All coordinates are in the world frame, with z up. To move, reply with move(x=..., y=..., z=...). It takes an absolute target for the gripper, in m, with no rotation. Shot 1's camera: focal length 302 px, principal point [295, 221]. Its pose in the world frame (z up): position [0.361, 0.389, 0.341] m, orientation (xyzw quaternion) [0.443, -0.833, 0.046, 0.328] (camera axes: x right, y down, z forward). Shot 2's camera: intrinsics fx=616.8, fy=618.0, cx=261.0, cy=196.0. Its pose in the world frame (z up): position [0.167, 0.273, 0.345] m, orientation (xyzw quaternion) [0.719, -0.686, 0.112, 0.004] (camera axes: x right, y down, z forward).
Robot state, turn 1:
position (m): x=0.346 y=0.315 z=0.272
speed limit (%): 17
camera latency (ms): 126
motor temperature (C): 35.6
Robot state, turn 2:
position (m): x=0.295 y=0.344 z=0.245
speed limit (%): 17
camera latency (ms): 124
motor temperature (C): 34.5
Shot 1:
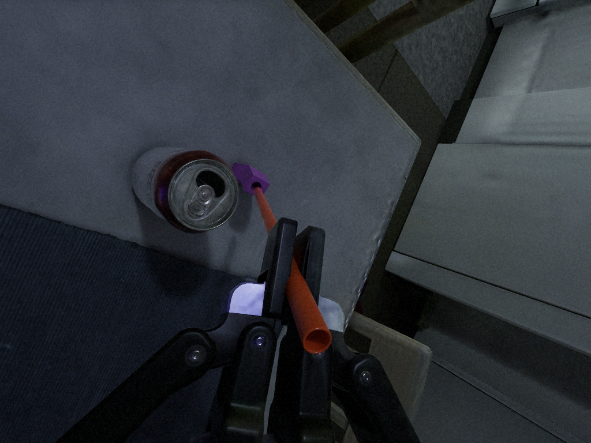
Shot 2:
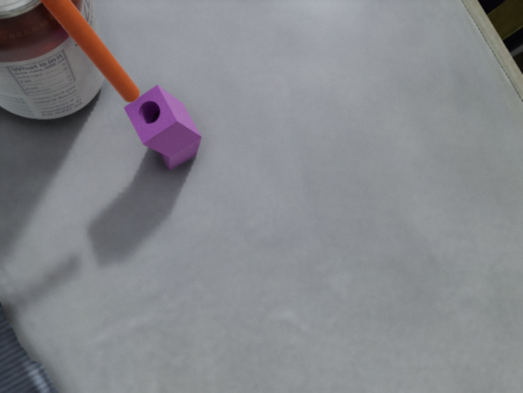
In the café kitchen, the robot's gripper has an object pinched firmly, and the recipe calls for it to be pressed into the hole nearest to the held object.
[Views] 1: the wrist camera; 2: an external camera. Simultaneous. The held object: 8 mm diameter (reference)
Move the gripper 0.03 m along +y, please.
move(x=0.295, y=0.374, z=0.245)

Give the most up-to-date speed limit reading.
17%

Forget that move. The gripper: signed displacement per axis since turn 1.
x=-0.051 y=0.029 z=-0.027

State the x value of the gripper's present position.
0.295 m

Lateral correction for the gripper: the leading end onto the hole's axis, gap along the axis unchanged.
move(x=0.292, y=0.344, z=0.245)
